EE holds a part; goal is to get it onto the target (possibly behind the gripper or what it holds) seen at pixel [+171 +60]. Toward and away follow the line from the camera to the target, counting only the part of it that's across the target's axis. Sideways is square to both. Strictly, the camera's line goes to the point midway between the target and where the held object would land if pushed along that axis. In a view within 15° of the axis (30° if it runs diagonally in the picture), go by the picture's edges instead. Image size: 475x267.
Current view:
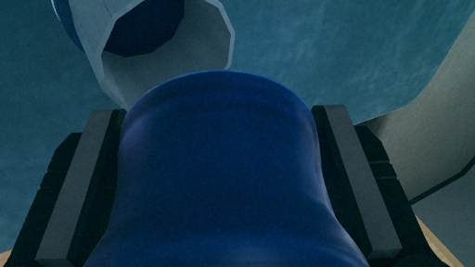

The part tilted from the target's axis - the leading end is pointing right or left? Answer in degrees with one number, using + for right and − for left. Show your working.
Leading end at (220, 147)
20 mm back along its center line: (223, 221)
If it were straight, that would be at (263, 210)
The difference has a component of 39.1 px left
At about 4.83 px/mm, that's 39.1 / 4.83 = 8.1 mm
Its tail end leans asin(8.1 / 20) = 24° that way, so its leading end points right
Answer: 24
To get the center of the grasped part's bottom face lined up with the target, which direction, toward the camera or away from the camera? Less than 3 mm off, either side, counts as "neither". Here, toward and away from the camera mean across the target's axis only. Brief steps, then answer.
Leading end at (220, 147), target at (171, 60)
Gap along the axis ≈ 28.9 mm
Pushed straight on, it lands at (175, 82)
Its miss has a component of 20.5 px away from the camera
Scale that way ≈ 2.78 px/mm
Offset = 20.5 / 2.78 = 7.4 mm
Answer: toward
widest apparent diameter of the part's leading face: 195 px
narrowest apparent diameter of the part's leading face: 128 px
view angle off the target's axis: 37°
